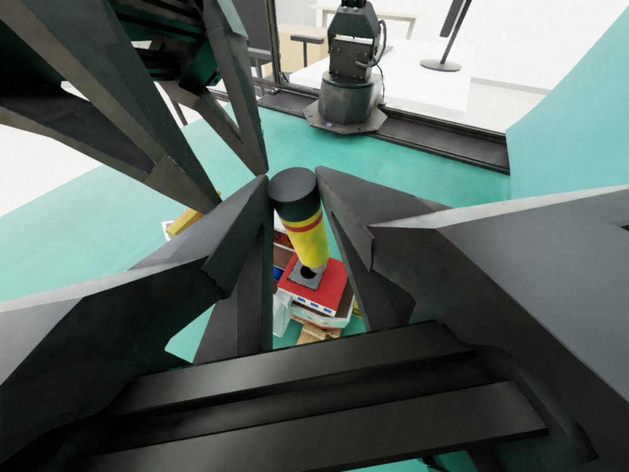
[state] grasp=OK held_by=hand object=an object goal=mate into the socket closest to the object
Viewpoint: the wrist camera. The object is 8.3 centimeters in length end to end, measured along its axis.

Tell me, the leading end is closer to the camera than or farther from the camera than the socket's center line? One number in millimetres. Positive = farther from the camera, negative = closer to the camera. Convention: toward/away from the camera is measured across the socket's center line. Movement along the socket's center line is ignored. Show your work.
Leading end at [318, 266], socket at [308, 271]
Gap along the axis ≈ 19.8 mm
Pushed straight in, it lands at [317, 276]
Its miss has a component of 5.1 px closer to the camera
Scale that way ≈ 1.06 px/mm
Offset = 5.1 / 1.06 = 4.8 mm
Answer: -4.8
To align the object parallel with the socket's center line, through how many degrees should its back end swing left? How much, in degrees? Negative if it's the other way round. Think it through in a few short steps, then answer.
Leading end at [318, 266]
50 mm back along its center line: [306, 228]
If it were straight, that would be at [322, 225]
The difference has a component of 15.9 px left
At about 1.76 px/mm, that's 15.9 / 1.76 = 9.0 mm
Its back end leans asin(9.0 / 50) = 10° that way, so its leading end points right
Answer: -10
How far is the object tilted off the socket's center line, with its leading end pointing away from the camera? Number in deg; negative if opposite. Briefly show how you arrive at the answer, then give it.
Leading end at [318, 266]
50 mm back along its center line: [306, 228]
If it were straight, that would be at [322, 225]
The difference has a component of 2.6 px closer to the camera
At about 1.37 px/mm, that's 2.6 / 1.37 = 1.9 mm
Its back end leans asin(1.9 / 50) = 2° that way, so its leading end points farther from the camera
Answer: 2
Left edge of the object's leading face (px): [310, 266]
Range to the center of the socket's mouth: 16.9 cm
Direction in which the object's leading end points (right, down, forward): [0.16, 0.56, 0.82]
